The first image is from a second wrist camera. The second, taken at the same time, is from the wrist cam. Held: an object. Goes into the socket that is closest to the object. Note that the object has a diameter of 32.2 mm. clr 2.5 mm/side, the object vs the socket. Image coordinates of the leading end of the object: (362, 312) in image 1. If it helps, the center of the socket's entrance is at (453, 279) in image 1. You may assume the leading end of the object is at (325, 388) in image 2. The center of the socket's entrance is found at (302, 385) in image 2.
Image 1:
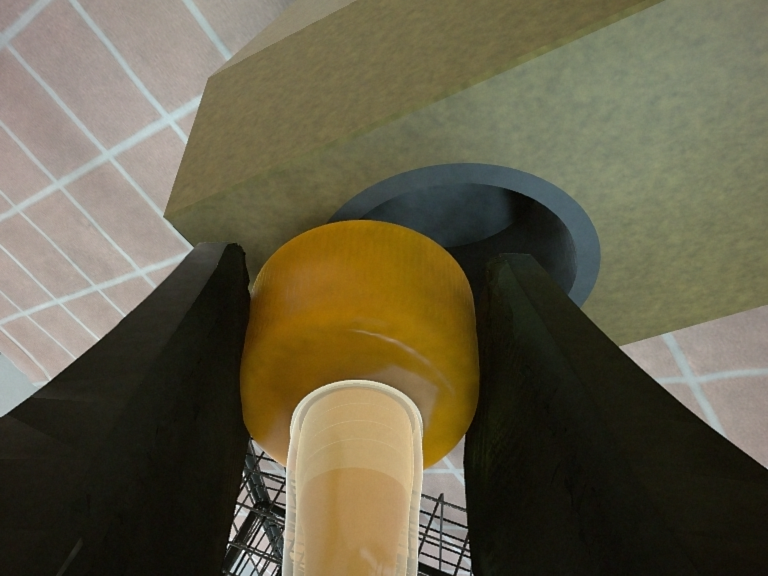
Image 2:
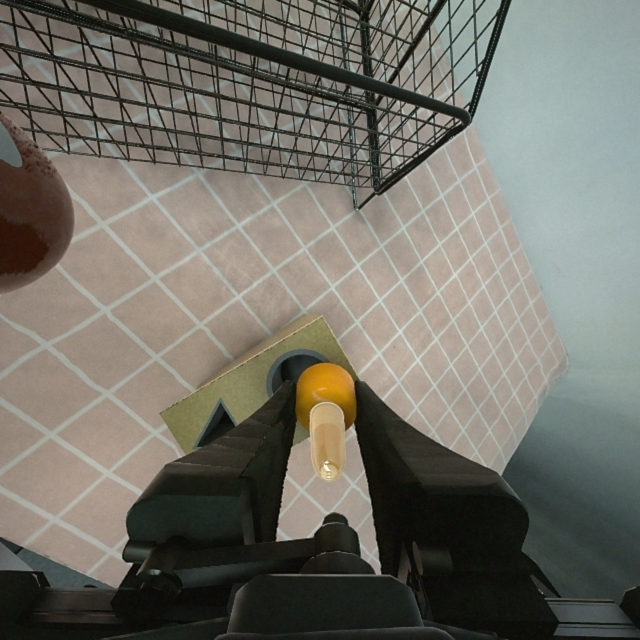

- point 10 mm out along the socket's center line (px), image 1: (458, 330)
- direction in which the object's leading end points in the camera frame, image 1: [0.01, -0.58, 0.82]
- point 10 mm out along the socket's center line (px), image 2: (300, 391)
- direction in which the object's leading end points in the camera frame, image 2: [-0.01, -0.27, 0.96]
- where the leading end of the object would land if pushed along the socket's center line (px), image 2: (325, 384)
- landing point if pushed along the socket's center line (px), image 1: (363, 279)
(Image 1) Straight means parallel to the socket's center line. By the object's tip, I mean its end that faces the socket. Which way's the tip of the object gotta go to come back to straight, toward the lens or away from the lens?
Toward
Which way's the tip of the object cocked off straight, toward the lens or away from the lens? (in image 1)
Away
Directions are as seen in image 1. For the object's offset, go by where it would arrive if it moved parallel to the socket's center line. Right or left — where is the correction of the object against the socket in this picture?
Right
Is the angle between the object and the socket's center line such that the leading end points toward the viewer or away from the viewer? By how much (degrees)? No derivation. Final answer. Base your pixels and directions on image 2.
toward, 12°
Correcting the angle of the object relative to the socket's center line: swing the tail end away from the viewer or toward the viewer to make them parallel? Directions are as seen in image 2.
toward
